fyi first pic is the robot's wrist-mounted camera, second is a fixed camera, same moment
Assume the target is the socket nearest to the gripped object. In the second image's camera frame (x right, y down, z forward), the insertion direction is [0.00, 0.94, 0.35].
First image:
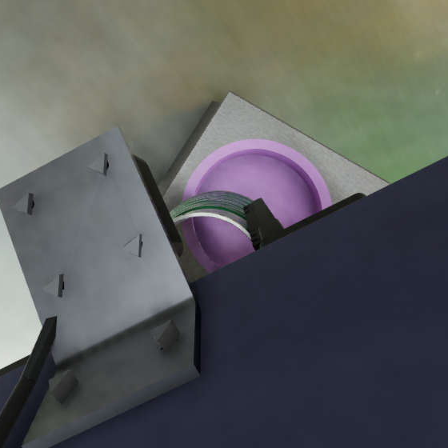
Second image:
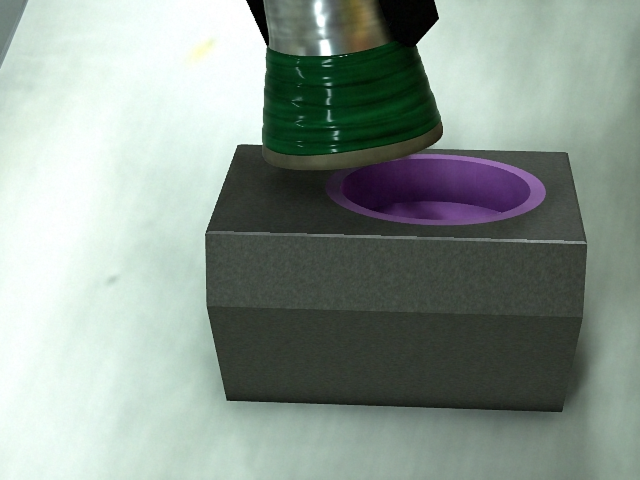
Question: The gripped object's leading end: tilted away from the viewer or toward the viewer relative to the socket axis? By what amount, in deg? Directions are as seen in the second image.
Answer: Toward, 2°
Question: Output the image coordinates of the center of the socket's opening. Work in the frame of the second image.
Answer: (435, 187)
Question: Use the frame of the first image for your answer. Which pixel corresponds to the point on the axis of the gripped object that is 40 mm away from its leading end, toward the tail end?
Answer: (208, 272)
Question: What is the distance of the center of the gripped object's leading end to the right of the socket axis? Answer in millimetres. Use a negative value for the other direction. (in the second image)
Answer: -26.2
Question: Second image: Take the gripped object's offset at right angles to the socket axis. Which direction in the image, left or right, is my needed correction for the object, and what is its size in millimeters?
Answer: Right, 26.2 mm
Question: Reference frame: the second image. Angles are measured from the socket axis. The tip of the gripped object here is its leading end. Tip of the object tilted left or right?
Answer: Right
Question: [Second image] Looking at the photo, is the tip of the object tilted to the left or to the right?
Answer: To the right.
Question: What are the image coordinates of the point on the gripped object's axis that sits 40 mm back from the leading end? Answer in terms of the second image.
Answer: (336, 20)
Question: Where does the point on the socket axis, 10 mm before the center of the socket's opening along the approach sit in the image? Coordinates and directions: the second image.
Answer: (436, 157)
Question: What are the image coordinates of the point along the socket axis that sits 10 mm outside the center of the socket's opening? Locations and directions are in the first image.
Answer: (258, 211)
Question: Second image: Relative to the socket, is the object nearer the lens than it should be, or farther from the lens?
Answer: Farther
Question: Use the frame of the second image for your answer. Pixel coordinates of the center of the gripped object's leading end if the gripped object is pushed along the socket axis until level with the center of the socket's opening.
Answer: (352, 181)
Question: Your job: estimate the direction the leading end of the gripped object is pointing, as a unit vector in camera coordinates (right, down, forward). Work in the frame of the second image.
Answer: [0.14, 0.94, 0.30]
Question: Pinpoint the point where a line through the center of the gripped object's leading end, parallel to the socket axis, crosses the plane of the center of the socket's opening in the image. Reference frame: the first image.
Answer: (219, 258)
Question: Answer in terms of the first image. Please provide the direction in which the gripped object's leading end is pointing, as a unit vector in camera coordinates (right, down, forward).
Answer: [0.14, 0.10, 0.99]
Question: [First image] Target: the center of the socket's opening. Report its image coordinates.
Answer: (256, 212)
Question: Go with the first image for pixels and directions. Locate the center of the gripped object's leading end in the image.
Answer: (219, 258)
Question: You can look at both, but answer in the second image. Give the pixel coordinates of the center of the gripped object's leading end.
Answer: (353, 144)
